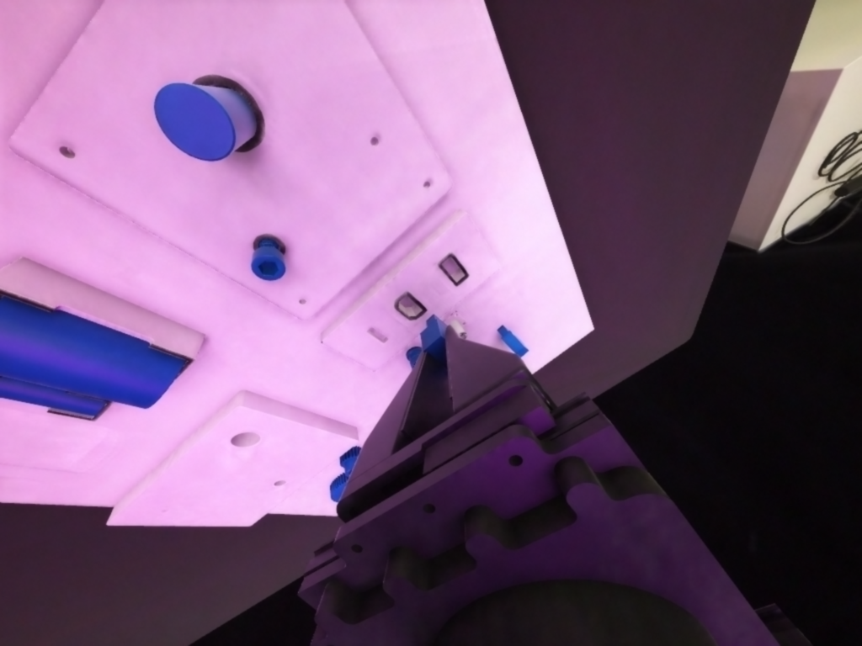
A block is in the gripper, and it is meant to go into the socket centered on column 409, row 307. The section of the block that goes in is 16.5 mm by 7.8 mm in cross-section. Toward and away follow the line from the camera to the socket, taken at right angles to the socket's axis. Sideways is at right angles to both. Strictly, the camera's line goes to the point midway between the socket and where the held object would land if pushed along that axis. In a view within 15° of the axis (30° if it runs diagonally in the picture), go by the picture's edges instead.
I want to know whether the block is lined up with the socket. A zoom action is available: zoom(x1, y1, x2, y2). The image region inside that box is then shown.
zoom(350, 260, 470, 380)
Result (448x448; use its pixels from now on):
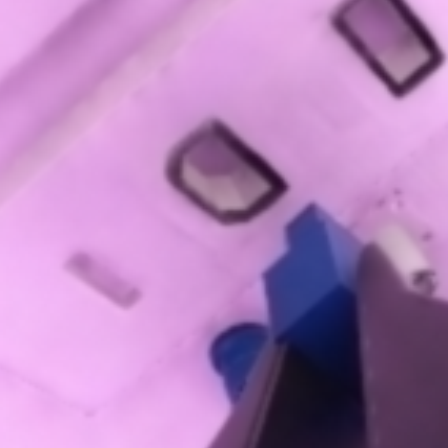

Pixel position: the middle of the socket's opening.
(223, 178)

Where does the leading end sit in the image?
(332, 249)

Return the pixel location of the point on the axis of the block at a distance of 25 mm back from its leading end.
(360, 348)

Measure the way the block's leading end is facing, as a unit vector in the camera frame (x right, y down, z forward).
[-0.12, -0.51, 0.85]

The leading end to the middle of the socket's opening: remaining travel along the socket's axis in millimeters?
30.0 mm

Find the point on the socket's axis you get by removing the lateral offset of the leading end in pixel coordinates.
(278, 288)

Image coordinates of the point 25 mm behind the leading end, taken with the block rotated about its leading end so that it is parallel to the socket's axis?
(398, 362)

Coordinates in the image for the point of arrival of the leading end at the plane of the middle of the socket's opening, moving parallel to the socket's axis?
(270, 144)

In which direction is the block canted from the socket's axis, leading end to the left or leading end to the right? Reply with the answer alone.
right

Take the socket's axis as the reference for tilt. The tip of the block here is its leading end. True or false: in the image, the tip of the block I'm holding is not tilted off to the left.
True

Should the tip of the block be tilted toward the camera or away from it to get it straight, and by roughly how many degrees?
Toward the camera, 12°

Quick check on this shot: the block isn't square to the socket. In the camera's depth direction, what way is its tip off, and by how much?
Away from the camera, 12°

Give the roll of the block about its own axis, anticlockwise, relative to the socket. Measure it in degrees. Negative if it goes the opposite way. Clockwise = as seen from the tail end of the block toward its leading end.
6

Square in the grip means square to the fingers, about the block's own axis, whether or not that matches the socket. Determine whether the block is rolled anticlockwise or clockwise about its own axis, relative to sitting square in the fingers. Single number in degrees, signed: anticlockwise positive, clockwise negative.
5

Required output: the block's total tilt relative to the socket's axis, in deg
15°
